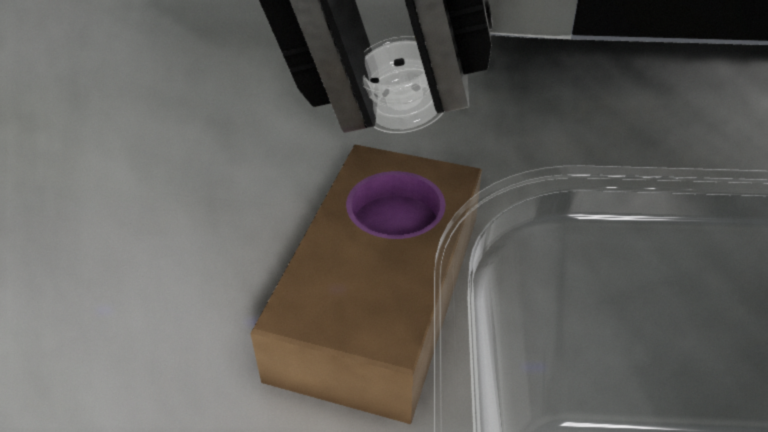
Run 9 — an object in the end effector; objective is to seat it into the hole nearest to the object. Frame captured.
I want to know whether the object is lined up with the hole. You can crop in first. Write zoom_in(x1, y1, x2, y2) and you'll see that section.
zoom_in(230, 0, 530, 300)
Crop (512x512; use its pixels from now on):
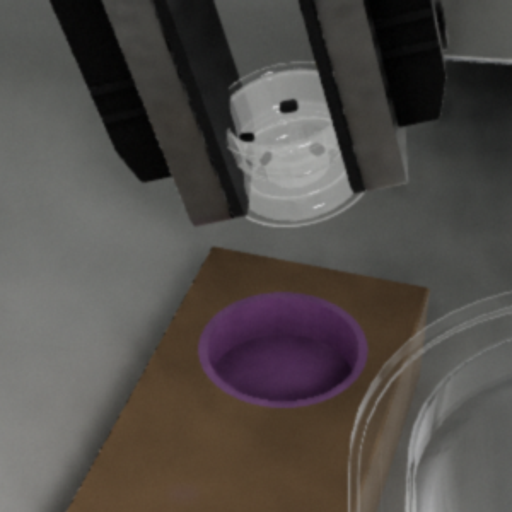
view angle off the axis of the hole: 47 deg
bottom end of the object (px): [301, 181]
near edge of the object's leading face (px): [302, 231]
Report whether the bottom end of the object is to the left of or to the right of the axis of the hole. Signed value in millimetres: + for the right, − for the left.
2.2
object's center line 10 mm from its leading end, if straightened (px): [302, 113]
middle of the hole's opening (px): [283, 347]
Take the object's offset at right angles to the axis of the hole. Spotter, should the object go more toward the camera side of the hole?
Yes
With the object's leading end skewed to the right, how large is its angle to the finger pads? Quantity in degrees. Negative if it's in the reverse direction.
-5
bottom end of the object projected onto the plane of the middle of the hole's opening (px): [298, 332]
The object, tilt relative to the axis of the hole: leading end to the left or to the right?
right
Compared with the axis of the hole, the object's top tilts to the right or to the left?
left
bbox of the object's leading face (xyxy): [227, 134, 377, 232]
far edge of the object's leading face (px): [301, 136]
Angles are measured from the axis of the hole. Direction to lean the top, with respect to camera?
Away from the camera.
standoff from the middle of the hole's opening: 25.9 mm
